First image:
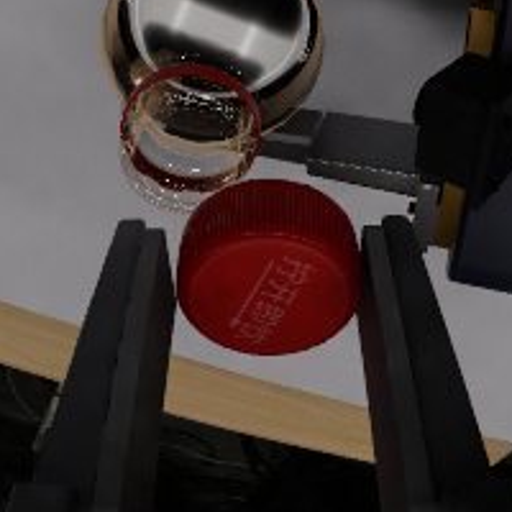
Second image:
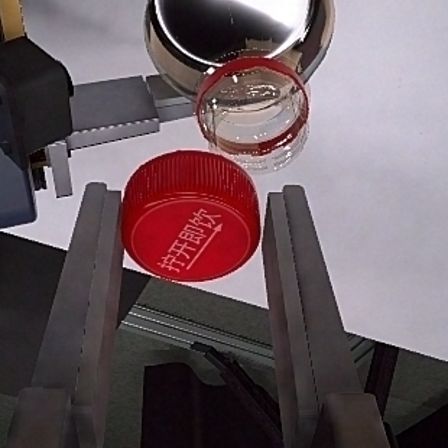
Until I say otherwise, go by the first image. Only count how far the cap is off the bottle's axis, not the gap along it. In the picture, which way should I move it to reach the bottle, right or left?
left
